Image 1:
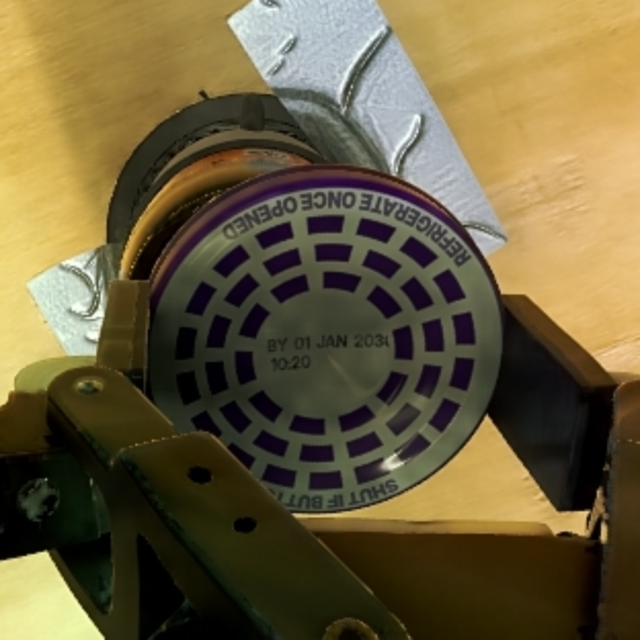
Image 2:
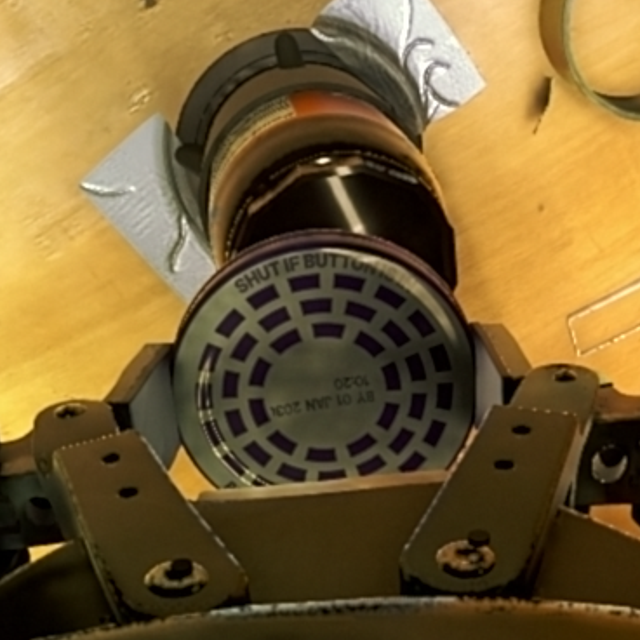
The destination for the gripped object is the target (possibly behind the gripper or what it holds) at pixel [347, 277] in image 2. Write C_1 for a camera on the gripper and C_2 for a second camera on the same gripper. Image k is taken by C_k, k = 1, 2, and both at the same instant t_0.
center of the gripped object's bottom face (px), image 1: (317, 337)
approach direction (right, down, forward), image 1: [0.04, -0.14, 0.99]
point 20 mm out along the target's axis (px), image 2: (360, 312)
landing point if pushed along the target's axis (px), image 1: (303, 296)
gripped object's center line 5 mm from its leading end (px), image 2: (324, 390)

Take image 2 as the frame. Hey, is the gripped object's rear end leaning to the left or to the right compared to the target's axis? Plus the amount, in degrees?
left, 3 degrees
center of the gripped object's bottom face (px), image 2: (324, 380)
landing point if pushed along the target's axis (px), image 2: (307, 307)
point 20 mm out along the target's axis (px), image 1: (255, 348)

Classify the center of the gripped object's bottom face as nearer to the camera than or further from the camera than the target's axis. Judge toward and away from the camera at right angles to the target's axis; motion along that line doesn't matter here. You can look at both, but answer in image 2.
further

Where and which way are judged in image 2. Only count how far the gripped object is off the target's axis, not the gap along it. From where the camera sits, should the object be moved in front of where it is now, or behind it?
in front

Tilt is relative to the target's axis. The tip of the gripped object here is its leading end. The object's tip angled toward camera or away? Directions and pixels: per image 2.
away

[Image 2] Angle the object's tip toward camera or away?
toward
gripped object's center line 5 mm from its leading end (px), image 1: (321, 348)
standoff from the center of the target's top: 36 mm
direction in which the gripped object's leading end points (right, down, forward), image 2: [0.04, -0.22, 0.97]
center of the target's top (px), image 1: (253, 324)
